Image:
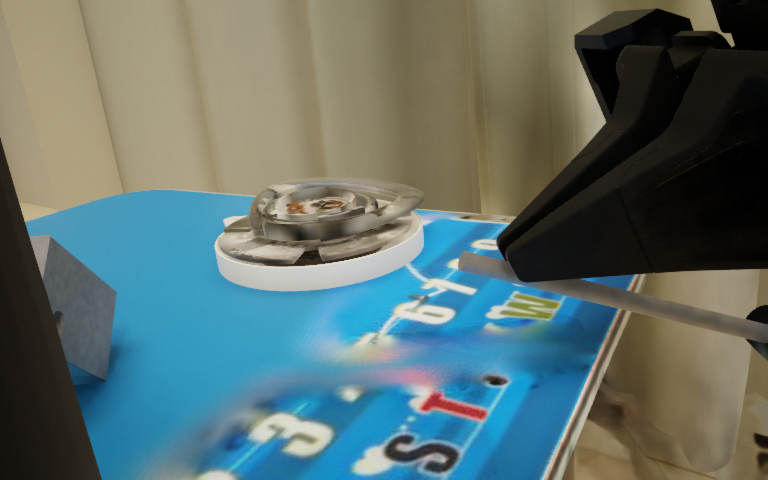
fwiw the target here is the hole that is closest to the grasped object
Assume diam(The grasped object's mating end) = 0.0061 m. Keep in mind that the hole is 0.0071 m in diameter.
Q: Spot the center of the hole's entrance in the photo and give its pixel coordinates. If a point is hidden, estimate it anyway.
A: [58, 322]
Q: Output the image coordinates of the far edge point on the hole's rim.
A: [64, 321]
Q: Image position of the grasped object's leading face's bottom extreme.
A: [459, 270]
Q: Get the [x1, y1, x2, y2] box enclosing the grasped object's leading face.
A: [457, 250, 465, 270]
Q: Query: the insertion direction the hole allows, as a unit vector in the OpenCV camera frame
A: [-1.00, 0.09, -0.01]
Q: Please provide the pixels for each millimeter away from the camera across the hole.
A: 1.8
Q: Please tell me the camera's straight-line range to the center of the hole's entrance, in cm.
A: 20.6 cm
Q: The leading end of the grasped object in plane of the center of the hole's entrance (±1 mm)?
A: no
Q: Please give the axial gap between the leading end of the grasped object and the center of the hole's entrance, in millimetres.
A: 121 mm
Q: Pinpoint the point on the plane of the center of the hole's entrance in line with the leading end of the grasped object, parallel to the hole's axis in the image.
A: [49, 298]
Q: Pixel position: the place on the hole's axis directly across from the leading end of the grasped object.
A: [461, 284]
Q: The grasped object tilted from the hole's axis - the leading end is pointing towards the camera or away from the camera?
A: towards
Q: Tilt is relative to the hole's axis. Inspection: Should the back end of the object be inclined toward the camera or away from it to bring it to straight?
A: The back end should be inclined 11° toward the camera.
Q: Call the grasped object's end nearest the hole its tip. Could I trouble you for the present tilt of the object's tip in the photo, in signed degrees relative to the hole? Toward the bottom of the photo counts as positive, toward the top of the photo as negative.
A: -18°
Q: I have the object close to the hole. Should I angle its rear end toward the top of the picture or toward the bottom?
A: Top
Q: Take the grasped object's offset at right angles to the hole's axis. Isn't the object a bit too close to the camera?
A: Yes
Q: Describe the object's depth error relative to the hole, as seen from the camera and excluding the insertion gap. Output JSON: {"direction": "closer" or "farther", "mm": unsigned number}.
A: {"direction": "closer", "mm": 4}
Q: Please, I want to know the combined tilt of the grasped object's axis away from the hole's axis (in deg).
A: 21 degrees
